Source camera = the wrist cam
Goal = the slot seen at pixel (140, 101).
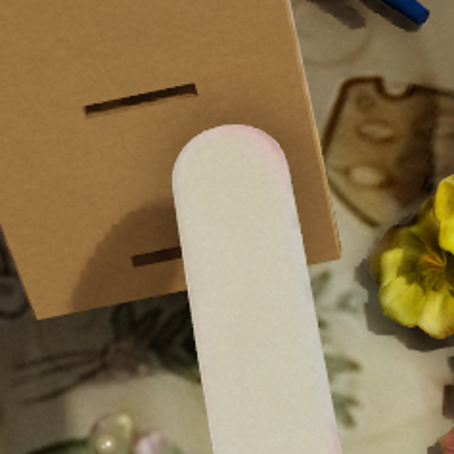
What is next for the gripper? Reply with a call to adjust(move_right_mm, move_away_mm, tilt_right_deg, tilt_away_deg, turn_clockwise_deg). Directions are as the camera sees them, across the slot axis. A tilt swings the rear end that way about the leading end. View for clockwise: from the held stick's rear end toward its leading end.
adjust(-10.2, 2.4, -4, -26, 0)
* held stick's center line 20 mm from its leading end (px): (246, 272)
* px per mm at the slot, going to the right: 7.6
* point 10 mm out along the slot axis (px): (141, 145)
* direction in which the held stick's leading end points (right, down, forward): [-0.15, -0.89, 0.43]
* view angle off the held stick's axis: 61.3°
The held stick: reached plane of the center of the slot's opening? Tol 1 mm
no
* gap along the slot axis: 11 mm
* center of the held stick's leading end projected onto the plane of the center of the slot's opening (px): (216, 79)
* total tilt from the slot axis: 26.0°
